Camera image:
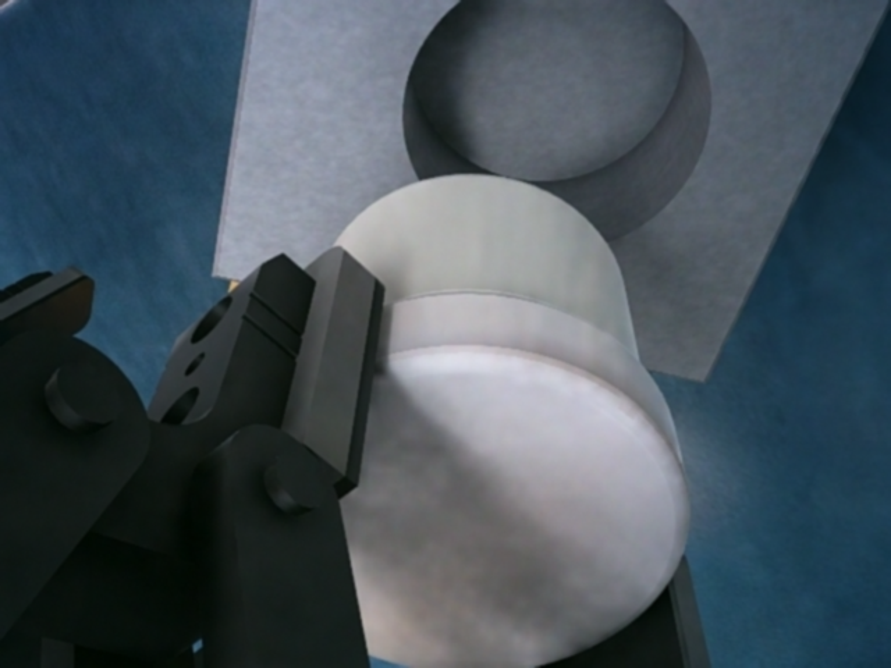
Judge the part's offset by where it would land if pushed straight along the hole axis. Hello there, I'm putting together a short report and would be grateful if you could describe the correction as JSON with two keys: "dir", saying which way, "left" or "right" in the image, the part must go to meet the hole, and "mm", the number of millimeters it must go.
{"dir": "right", "mm": 15.8}
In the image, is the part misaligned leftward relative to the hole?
Yes
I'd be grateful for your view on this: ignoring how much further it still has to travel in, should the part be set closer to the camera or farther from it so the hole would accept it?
closer
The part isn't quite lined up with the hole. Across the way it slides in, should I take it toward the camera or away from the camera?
toward
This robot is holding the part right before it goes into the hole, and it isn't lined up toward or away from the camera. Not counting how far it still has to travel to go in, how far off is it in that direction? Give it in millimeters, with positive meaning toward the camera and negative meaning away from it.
-14.7 mm
